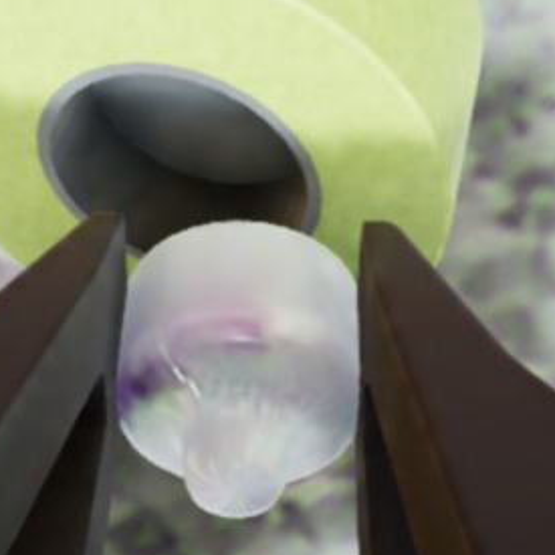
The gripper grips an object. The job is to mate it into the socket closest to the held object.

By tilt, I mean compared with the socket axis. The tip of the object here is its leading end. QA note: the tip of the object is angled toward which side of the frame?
Left

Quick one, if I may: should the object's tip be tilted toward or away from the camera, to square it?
Toward

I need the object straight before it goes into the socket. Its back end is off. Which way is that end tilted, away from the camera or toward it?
Toward the camera.

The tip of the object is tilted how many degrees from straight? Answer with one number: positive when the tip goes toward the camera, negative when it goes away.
-7°

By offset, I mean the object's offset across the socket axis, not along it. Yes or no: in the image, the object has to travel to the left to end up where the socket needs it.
Yes
